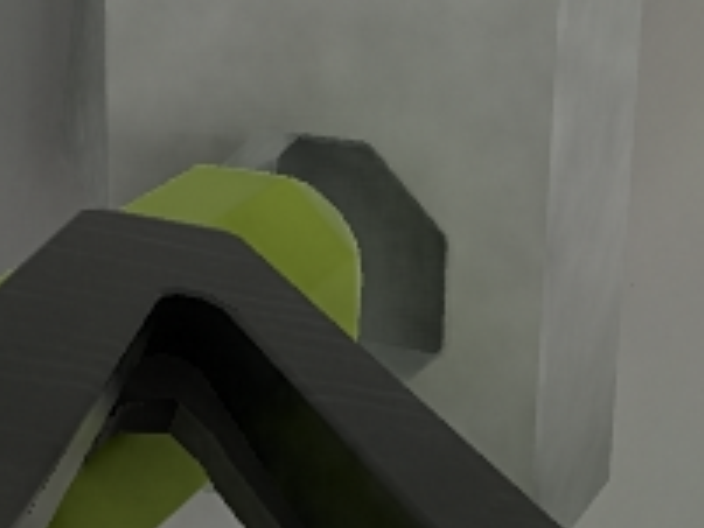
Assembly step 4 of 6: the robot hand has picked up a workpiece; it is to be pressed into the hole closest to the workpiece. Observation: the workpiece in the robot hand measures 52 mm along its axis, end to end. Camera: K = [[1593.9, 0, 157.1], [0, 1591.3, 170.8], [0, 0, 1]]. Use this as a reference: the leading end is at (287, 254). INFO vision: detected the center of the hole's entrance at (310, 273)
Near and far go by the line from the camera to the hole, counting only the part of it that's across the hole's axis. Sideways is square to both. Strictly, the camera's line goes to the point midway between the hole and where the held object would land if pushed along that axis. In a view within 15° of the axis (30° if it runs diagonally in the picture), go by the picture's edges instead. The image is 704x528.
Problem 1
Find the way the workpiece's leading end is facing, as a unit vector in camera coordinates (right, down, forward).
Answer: [0.52, -0.29, 0.80]
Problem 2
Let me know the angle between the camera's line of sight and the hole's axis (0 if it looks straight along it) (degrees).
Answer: 31.1 degrees
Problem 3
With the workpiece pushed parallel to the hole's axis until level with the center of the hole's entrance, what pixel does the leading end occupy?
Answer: (293, 250)
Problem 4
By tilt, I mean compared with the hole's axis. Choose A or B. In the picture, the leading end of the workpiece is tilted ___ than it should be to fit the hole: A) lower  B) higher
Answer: B
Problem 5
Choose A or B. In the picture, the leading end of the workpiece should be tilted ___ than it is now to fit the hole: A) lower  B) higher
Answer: A
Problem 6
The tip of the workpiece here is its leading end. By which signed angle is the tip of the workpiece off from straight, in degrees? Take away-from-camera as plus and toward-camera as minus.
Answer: -2.8°
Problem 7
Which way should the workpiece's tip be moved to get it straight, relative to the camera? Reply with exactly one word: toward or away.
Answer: away
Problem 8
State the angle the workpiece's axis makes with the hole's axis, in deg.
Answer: 4.3 degrees
